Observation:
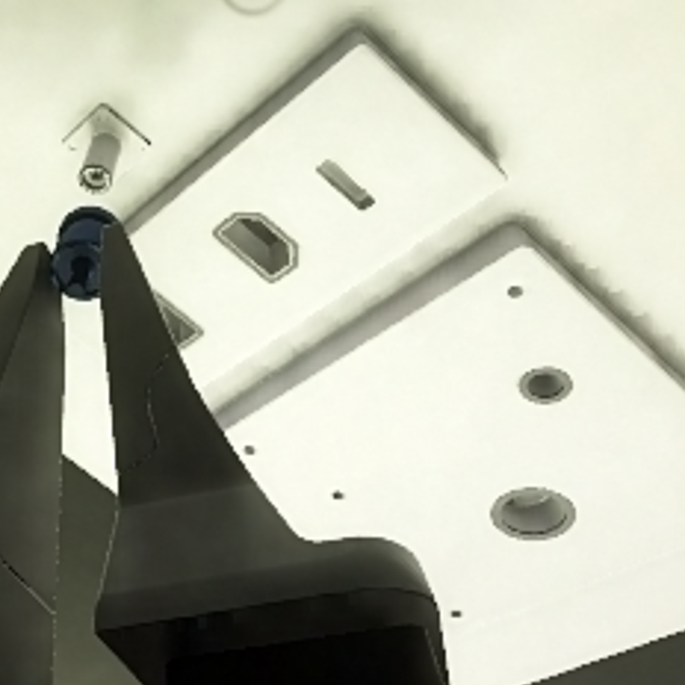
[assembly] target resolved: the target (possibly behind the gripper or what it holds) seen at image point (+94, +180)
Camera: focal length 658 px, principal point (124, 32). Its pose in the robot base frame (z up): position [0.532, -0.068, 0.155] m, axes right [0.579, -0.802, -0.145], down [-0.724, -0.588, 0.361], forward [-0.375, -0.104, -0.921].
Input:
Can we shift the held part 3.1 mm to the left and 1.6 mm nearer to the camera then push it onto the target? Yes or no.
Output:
No. Tilt the held part's back end 11.8° further from the camera, pivoting on its leading end. Then make that move, and guide it straight on.
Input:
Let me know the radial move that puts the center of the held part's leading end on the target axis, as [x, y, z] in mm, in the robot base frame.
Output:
[0.4, 3.4, 0.0]
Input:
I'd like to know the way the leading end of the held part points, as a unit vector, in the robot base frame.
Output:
[-0.19, -0.07, -0.98]
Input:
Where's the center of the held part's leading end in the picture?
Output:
(91, 235)
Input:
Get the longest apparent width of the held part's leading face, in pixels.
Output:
67
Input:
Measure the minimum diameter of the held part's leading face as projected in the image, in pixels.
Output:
61
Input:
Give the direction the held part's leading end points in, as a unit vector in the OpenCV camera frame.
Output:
[0.09, -0.17, 0.98]
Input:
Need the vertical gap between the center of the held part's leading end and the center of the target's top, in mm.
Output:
17.1
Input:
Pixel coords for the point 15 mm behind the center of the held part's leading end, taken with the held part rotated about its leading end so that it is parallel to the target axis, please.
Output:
(77, 284)
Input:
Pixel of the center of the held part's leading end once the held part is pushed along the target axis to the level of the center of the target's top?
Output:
(105, 189)
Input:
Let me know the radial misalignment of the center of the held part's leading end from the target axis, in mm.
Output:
3.4
